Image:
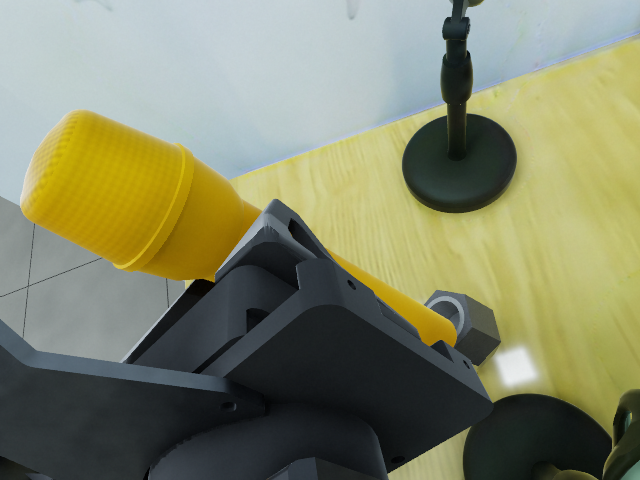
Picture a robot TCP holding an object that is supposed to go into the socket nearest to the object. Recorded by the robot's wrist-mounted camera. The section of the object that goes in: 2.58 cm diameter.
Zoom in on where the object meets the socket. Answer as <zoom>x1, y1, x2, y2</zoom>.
<zoom>350, 260, 510, 420</zoom>
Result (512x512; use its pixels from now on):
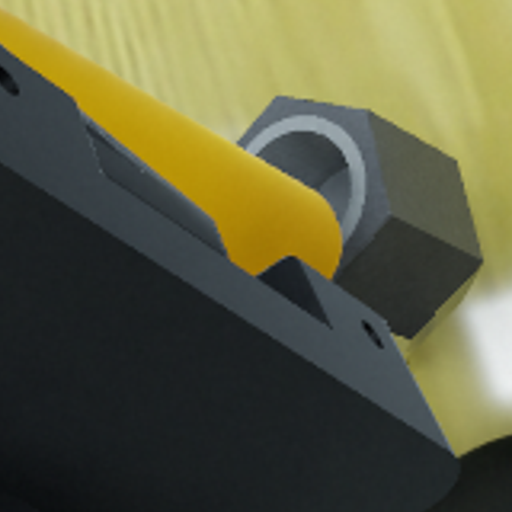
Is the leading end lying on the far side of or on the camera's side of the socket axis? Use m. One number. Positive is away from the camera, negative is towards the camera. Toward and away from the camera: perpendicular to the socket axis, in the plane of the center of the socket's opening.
-0.0166
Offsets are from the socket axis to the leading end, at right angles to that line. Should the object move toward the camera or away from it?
away
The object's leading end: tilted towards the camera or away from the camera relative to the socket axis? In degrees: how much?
Away, 6.8 degrees
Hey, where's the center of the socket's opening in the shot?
(293, 192)
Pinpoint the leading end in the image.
(290, 246)
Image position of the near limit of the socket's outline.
(345, 215)
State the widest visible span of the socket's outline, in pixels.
130 px
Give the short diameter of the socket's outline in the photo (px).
108 px
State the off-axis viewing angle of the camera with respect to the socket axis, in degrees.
37.9 degrees
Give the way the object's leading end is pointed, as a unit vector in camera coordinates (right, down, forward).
[0.68, 0.37, 0.64]
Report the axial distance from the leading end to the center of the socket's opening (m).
0.0155 m
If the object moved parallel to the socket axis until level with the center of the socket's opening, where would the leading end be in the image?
(333, 265)
